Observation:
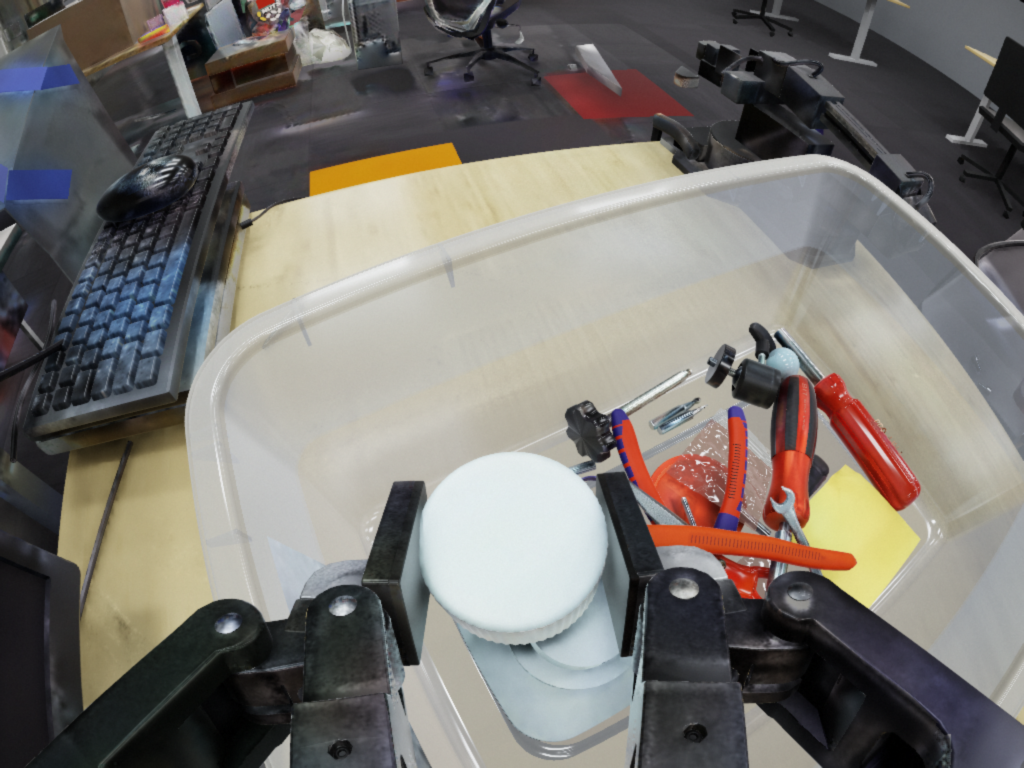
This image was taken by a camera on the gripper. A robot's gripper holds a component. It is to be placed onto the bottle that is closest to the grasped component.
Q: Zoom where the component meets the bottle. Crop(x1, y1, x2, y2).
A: crop(360, 378, 750, 768)
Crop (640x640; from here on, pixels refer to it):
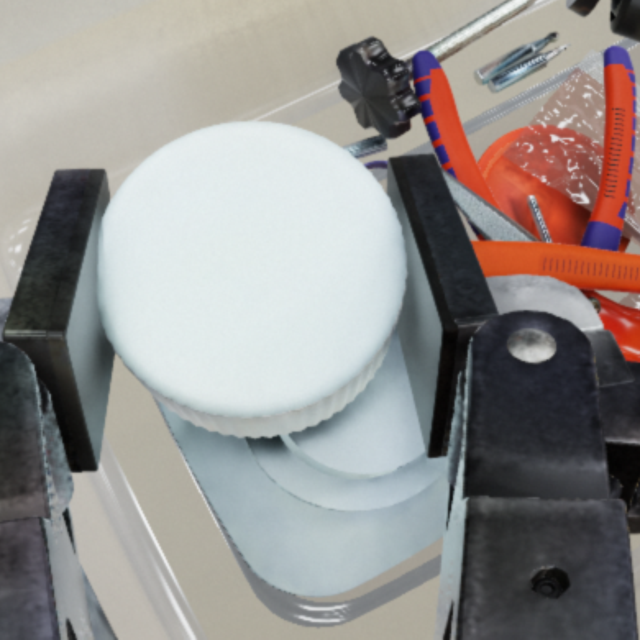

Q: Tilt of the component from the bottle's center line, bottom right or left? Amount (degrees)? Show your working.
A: Bottom at (256, 301)
20 mm back along its center line: (247, 260)
If it were straight, that would be at (257, 257)
The difference has a component of 10.8 px left
At about 8.07 px/mm, that's 10.8 / 8.07 = 1.3 mm
Its upper end leans asin(1.3 / 20) = 4° that way, so its bottom points right
Answer: 4° right

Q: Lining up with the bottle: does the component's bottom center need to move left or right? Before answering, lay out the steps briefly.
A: Bottom at (256, 301), bottle at (365, 382)
Gap along the axis ≈ 7.0 mm
Pushed straight on, it lands at (255, 314)
Its miss has a component of 108.1 px left
Scale that way ≈ 6.62 px/mm
Offset = 108.1 / 6.62 = 16.3 mm
Answer: right

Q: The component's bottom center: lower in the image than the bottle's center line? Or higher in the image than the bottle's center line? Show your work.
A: Bottom at (256, 301), bottle at (365, 382)
Gap along the axis ≈ 7.0 mm
Pushed straight on, it lands at (255, 314)
Its miss has a component of 70.8 px up in the image
Scale that way ≈ 6.31 px/mm
Offset = 70.8 / 6.31 = 11.2 mm
Answer: higher
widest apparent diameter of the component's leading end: 277 px
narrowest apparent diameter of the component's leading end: 262 px
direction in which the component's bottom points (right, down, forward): [0.06, 0.57, 0.82]
